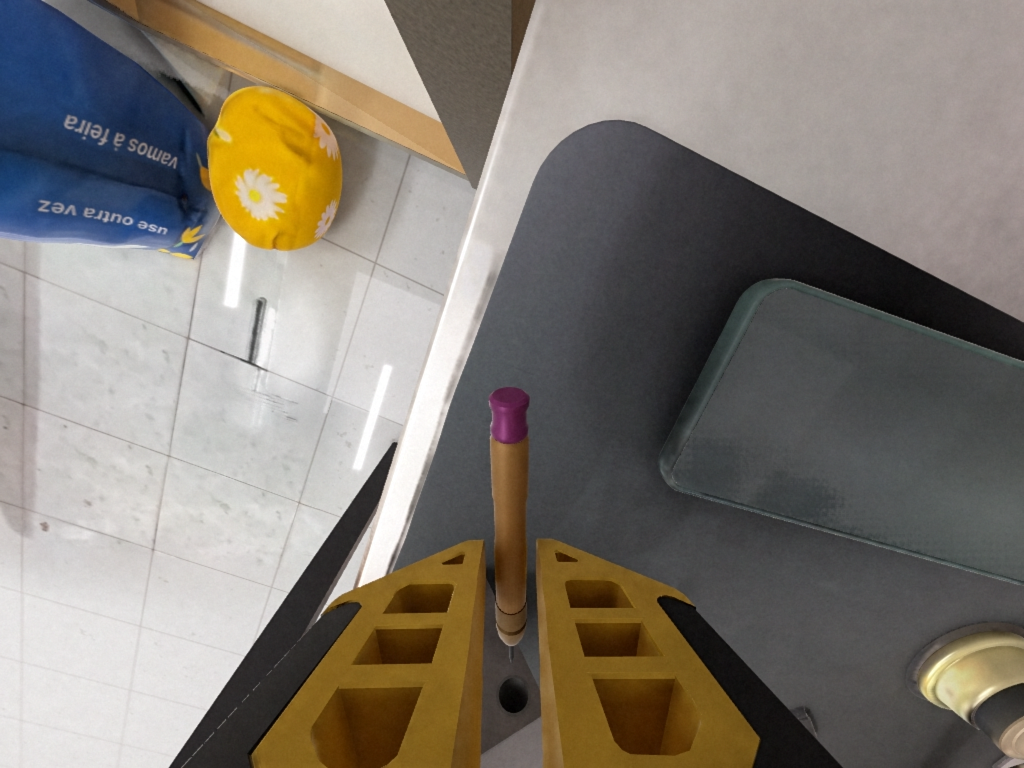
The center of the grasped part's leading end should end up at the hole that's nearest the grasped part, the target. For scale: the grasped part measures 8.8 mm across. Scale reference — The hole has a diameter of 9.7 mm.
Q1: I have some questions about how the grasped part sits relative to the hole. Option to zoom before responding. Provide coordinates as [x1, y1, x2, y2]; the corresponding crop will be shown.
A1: [410, 548, 630, 768]
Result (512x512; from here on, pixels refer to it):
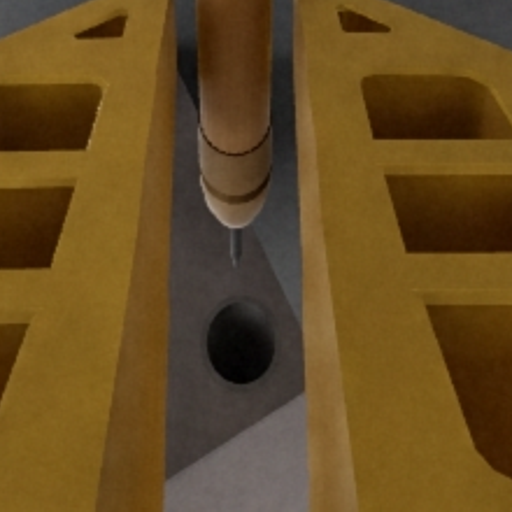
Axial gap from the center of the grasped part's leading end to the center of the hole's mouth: 0.0146 m
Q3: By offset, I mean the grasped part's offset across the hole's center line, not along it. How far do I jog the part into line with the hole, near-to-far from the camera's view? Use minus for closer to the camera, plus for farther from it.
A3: -0.6 mm
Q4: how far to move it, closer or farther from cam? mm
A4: closer, 0.6 mm
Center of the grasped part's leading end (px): (236, 266)
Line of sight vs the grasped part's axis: 24°
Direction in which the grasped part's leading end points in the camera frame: [0.00, 0.90, 0.45]
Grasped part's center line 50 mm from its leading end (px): (234, 20)
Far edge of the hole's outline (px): (240, 302)
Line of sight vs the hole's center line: 29°
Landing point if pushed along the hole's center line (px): (237, 336)
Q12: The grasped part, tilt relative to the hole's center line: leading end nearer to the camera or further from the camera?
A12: Further
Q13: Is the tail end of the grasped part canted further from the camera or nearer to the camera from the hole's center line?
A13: Nearer
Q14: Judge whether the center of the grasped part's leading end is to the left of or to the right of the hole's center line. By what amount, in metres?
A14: Left, 0.0005 m
